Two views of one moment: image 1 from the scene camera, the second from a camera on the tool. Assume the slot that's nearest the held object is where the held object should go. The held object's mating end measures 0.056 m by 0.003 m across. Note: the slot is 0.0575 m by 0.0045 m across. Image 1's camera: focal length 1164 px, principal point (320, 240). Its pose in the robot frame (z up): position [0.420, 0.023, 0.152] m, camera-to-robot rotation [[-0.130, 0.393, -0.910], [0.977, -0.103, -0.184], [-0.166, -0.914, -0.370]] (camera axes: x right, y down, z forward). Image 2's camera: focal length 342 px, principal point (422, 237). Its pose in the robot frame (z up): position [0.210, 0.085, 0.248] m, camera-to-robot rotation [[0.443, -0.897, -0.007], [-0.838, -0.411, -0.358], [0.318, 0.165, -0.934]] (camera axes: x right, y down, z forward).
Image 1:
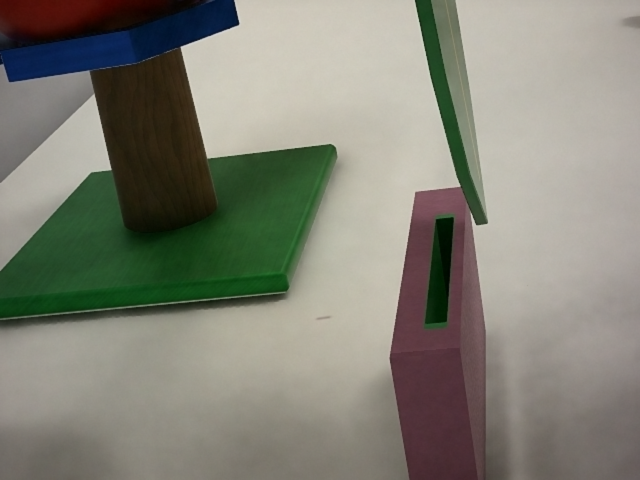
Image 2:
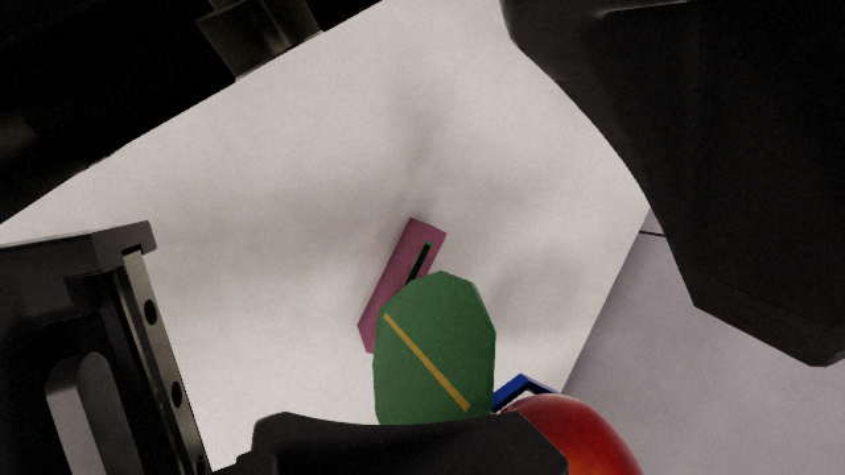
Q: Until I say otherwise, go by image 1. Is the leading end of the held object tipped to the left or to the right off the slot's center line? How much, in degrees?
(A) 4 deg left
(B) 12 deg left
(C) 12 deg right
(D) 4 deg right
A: D
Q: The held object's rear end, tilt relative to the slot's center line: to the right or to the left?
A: Left
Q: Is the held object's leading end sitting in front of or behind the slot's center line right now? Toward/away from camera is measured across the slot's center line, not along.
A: Behind
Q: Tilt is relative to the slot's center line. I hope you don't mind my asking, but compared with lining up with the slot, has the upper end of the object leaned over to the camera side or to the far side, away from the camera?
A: Camera side
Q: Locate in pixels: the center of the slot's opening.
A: (440, 265)
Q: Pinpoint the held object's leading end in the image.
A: (482, 224)
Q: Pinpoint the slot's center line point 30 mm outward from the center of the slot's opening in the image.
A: (423, 140)
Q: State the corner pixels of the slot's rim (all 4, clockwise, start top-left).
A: (435, 218), (453, 217), (446, 322), (424, 324)
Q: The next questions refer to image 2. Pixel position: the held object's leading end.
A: (381, 309)
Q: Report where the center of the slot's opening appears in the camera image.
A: (408, 284)
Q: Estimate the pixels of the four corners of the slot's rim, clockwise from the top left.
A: (425, 243), (430, 246), (391, 325), (385, 323)
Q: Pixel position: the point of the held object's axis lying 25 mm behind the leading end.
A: (393, 323)
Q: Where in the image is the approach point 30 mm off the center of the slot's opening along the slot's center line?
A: (423, 300)
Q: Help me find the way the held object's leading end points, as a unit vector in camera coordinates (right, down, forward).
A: [-0.39, -0.13, 0.91]
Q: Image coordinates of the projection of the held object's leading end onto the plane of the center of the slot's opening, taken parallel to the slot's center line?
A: (381, 309)
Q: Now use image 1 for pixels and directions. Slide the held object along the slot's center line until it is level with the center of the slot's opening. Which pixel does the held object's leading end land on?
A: (482, 225)
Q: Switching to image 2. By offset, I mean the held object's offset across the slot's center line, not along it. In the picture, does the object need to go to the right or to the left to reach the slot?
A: It needs to go to the right.
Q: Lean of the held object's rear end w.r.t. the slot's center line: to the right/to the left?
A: Right
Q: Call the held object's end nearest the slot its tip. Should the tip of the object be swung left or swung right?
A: It should be swung right.
